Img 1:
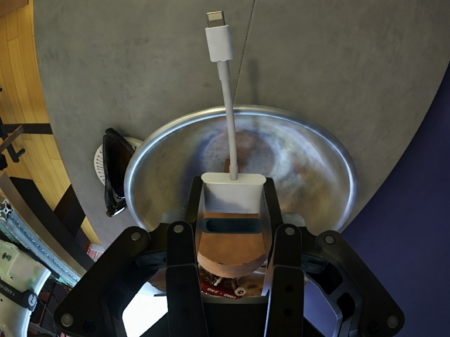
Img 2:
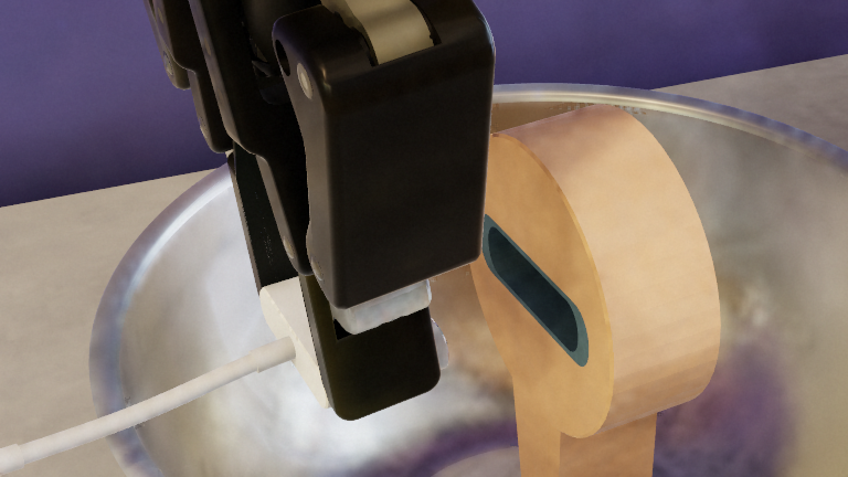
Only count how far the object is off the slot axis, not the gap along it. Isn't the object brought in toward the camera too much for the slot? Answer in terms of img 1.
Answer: Yes
